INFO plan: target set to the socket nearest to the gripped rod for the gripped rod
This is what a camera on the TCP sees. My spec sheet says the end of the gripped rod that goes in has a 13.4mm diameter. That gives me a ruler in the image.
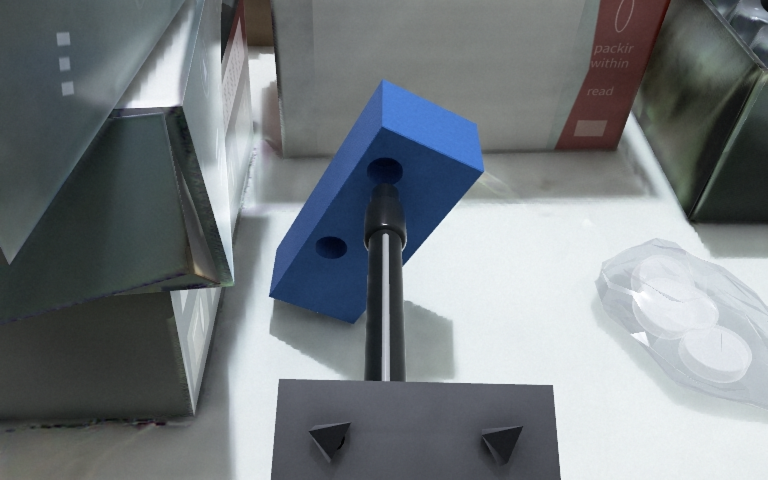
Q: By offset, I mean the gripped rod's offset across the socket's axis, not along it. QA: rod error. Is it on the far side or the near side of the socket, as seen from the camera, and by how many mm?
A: Far side, 6.4 mm
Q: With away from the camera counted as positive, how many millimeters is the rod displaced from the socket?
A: 6.4 mm
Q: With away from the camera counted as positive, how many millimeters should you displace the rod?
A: -6.4 mm
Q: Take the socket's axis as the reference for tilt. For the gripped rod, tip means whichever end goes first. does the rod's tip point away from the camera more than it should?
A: yes
